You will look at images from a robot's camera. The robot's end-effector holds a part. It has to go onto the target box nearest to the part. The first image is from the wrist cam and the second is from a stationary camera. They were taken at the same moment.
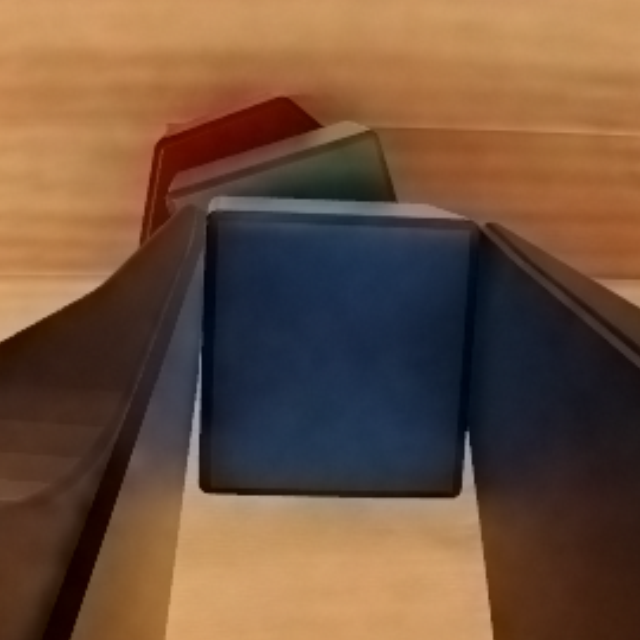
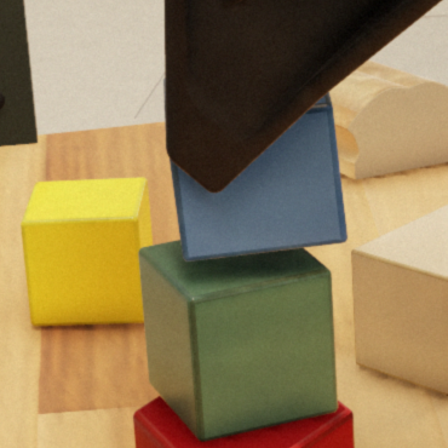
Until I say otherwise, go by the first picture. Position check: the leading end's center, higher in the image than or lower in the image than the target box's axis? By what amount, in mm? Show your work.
Leading end at (318, 318), target box at (302, 265)
Gap along the axis ≈ 5.4 mm
Pushed straight on, it lands at (314, 310)
Its miss has a component of 45.2 px toward the bottom of the picture
Scale that way ≈ 7.47 px/mm
Offset = 45.2 / 7.47 = 6.1 mm
Answer: lower, 6.1 mm
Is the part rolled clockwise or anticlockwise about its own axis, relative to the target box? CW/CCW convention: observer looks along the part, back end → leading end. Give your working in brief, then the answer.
Across its leading end, its midline runs from (205, 315) to (428, 322)
Matched to the target box, that would run from (211, 352) to (424, 285)
So it's rolled about 19° clockwise
Answer: clockwise
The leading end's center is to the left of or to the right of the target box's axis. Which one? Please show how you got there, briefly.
Leading end at (318, 318), target box at (302, 265)
Gap along the axis ≈ 5.4 mm
Pushed straight on, it lands at (314, 310)
Its miss has a component of 12.8 px to the right
Scale that way ≈ 7.58 px/mm
Offset = 12.8 / 7.58 = 1.7 mm
Answer: right
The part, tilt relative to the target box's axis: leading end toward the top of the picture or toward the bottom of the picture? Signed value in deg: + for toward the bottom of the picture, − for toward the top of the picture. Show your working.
Leading end at (318, 318)
20 mm back along its center line: (332, 348)
If it were straight, that would be at (333, 357)
The difference has a component of 9.4 px toward the top of the picture
At about 8.79 px/mm, that's 9.4 / 8.79 = 1.1 mm
Its back end leans asin(1.1 / 20) = 3° that way, so its leading end points toward the bottom of the picture
Answer: 3
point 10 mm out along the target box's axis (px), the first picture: (307, 278)
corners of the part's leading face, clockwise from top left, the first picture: (209, 195), (435, 204), (420, 436), (202, 431)
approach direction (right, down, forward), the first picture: [-0.03, -0.21, 0.98]
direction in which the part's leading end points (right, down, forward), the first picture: [-0.03, -0.15, 0.99]
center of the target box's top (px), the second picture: (232, 257)
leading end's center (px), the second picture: (261, 225)
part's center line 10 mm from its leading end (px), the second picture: (256, 176)
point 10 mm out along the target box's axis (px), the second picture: (229, 208)
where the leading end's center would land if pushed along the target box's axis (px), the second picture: (263, 251)
